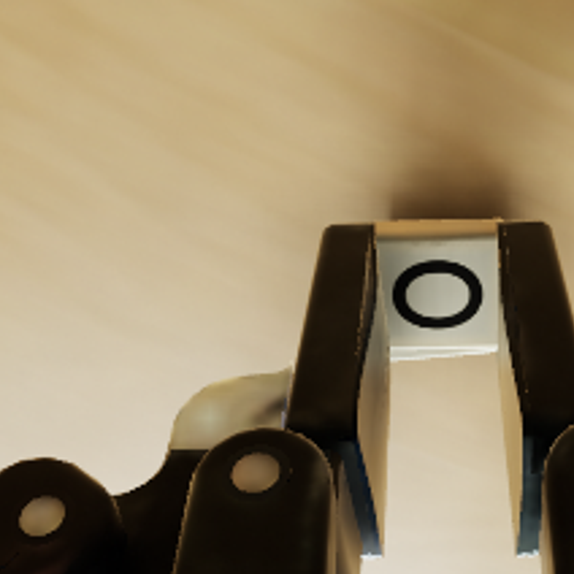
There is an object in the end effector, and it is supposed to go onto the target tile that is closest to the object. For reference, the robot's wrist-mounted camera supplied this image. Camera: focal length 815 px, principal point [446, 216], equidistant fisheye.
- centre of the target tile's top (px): [438, 310]
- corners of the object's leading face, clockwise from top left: [363, 218], [510, 215], [505, 333], [371, 335]
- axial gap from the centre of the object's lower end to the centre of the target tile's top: 4.3 mm
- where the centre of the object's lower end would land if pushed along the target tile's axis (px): [437, 260]
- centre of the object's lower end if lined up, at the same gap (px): [438, 328]

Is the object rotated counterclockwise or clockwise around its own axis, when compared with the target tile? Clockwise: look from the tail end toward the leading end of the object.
clockwise

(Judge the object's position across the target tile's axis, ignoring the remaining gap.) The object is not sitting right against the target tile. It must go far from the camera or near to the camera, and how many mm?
Far from the camera, by 8.5 mm.

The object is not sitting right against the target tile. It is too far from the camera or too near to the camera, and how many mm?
Too near to the camera, by 8.5 mm.

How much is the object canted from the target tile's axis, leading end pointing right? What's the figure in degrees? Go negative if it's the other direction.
0

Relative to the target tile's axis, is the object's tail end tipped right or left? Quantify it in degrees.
0°
